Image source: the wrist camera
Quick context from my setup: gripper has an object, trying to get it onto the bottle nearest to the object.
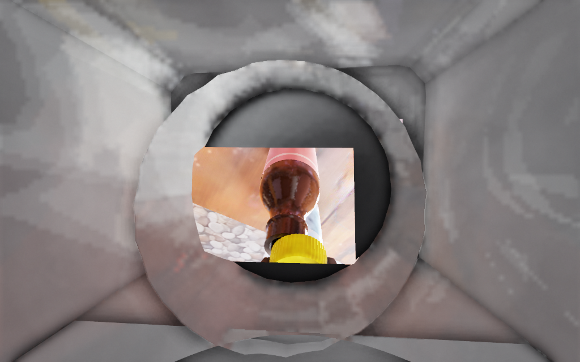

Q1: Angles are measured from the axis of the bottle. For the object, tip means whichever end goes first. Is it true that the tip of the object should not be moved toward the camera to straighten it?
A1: No
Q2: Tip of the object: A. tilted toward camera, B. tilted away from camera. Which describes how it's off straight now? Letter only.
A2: B
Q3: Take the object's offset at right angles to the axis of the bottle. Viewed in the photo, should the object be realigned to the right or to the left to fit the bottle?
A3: Left
